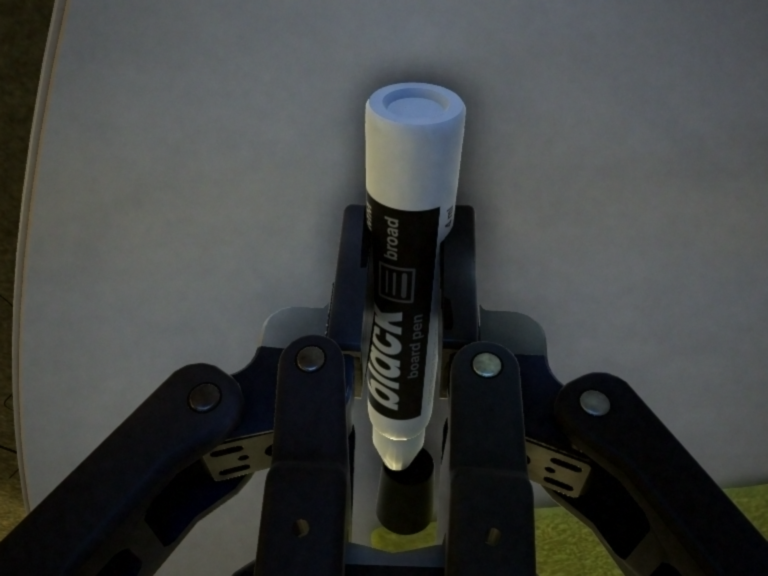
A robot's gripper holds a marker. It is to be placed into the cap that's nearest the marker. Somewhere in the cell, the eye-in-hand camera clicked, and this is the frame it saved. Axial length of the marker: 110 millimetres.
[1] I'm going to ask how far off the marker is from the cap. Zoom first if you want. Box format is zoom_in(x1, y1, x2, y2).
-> zoom_in(280, 320, 460, 500)
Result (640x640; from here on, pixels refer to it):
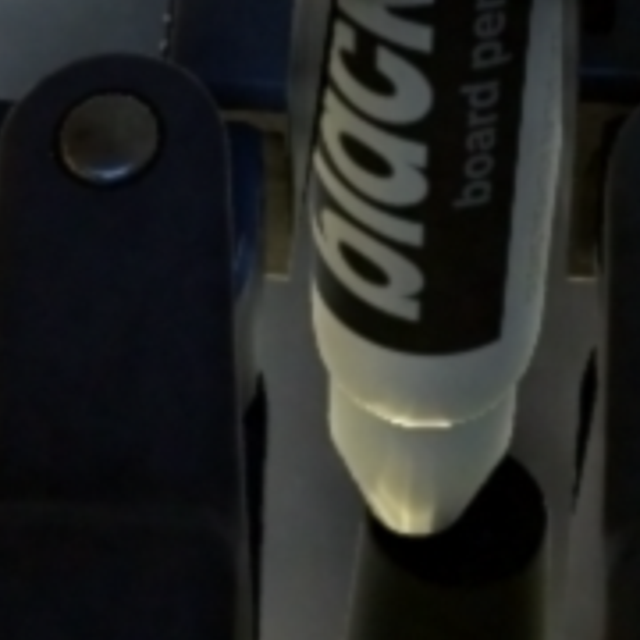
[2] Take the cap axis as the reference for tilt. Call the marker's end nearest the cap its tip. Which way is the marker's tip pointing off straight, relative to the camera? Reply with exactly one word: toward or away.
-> away
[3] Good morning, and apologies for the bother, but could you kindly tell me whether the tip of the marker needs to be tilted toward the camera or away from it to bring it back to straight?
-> Toward
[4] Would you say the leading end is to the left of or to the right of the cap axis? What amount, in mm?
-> 3.4 mm left
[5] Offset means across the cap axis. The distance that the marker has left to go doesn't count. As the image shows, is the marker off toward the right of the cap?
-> No
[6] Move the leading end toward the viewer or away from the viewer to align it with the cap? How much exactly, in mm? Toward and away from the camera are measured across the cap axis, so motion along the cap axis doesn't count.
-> 0.5 mm away
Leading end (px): (417, 492)
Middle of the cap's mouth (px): (456, 512)
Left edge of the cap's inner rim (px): (367, 504)
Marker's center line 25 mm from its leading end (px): (427, 293)
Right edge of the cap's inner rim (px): (546, 520)
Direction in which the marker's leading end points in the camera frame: [-0.02, 0.76, 0.65]
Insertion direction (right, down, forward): [-0.03, 0.78, 0.62]
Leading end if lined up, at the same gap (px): (458, 491)
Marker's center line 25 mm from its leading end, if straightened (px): (431, 282)
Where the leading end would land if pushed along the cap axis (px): (415, 514)
